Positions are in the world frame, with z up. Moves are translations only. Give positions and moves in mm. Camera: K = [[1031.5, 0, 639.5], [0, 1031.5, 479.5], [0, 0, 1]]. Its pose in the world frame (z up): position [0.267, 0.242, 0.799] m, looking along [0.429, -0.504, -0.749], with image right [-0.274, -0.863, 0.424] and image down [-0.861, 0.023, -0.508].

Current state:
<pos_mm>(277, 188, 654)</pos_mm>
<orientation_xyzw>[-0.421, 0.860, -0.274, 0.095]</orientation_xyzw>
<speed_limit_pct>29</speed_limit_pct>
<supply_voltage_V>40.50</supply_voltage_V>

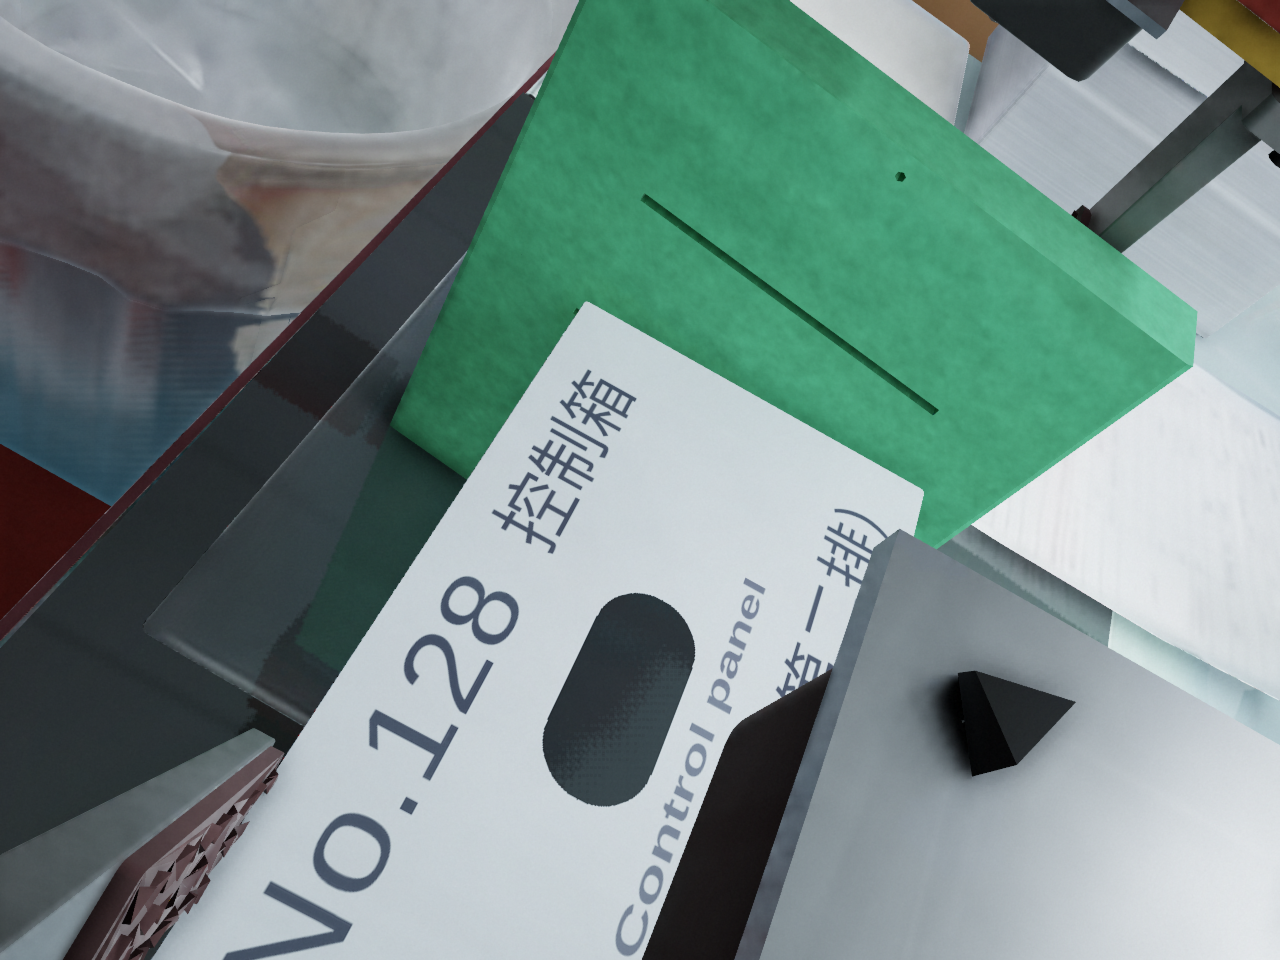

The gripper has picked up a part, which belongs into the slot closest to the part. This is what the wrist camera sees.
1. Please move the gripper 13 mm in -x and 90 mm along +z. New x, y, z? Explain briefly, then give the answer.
Now at (277, 188, 654)
Move by (-13, 0, 90)
x: 277 - 13 = 264
y: 188 + 0 = 188
z: 654 + 90 = 744
Final answer: (264, 188, 744)
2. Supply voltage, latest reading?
40.50 V
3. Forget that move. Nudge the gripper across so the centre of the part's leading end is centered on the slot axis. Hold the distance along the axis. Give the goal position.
(279, 190, 656)
